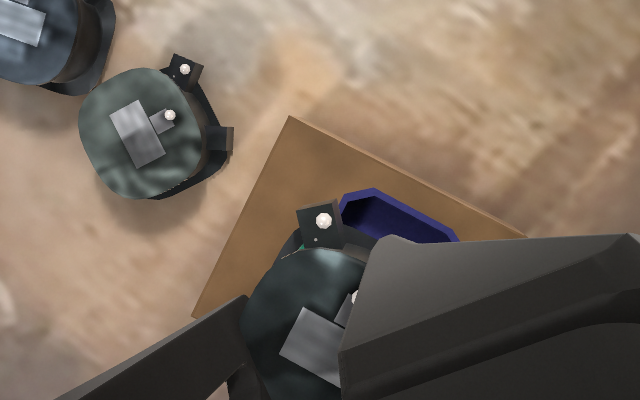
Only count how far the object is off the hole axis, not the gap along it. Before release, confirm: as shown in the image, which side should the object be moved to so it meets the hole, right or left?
Right
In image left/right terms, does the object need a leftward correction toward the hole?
No
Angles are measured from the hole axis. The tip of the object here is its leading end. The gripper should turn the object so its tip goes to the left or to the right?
So the tip goes to the left.
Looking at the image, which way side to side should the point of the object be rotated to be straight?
Left
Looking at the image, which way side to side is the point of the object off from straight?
Right
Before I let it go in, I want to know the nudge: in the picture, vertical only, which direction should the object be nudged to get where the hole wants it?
Down
